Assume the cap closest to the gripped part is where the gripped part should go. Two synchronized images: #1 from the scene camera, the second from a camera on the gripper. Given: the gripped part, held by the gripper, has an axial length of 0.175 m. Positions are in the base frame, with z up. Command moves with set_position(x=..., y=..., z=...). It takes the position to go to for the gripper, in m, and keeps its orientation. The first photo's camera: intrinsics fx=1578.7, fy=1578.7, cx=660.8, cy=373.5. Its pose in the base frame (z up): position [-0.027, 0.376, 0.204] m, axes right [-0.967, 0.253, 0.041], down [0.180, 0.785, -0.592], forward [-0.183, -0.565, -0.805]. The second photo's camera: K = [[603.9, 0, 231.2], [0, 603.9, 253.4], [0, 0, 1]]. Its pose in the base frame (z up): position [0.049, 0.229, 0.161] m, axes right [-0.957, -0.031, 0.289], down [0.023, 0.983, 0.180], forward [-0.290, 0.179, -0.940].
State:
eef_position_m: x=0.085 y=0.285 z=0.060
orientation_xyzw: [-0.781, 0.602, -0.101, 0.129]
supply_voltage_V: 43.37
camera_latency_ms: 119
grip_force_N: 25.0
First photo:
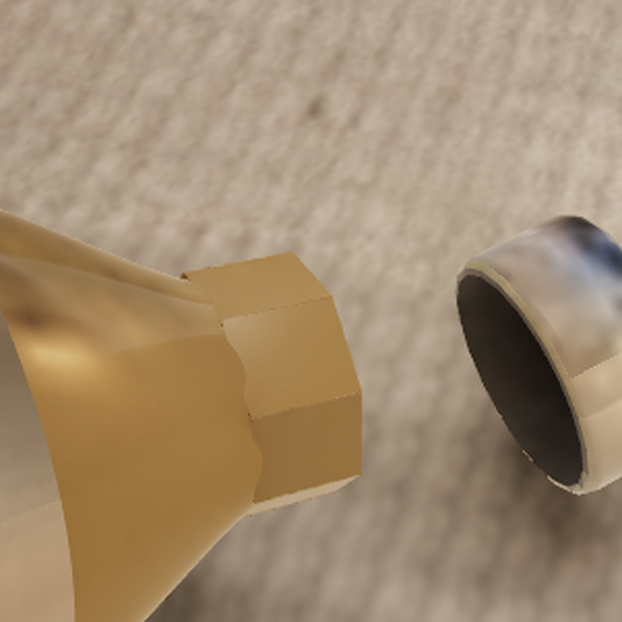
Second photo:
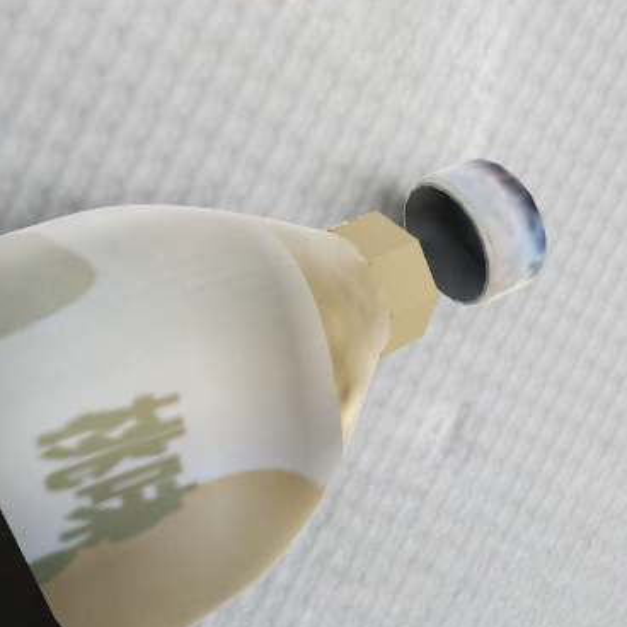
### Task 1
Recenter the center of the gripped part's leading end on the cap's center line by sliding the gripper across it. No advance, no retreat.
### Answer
set_position(x=0.083, y=0.290, z=0.045)

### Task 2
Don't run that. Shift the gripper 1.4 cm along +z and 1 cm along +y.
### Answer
set_position(x=0.085, y=0.295, z=0.074)
